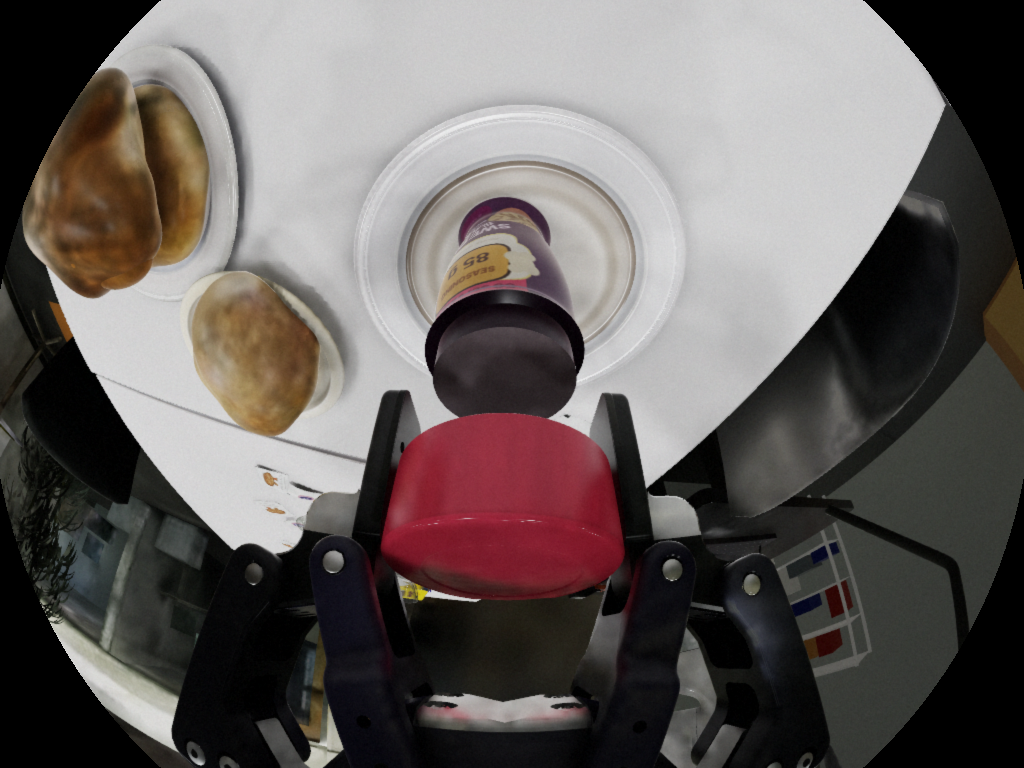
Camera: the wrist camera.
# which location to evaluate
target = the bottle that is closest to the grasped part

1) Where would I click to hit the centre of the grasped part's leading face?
(504, 486)
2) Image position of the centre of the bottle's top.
(504, 385)
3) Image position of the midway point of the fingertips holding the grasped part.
(505, 405)
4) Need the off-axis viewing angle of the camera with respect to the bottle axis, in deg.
46°
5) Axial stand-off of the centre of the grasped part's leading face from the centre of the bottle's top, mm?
32.7 mm
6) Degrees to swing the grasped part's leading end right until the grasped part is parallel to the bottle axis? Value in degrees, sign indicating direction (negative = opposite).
-1
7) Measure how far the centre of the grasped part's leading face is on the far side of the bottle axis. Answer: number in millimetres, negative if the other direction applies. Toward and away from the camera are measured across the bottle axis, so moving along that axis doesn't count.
0.0
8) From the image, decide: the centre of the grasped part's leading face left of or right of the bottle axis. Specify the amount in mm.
left, 0.3 mm
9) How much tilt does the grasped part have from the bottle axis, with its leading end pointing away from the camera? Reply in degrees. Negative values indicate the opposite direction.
5
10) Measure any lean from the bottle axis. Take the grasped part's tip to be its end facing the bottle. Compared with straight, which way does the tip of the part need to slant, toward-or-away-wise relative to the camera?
Toward the camera
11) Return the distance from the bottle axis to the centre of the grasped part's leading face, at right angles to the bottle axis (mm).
0.3 mm
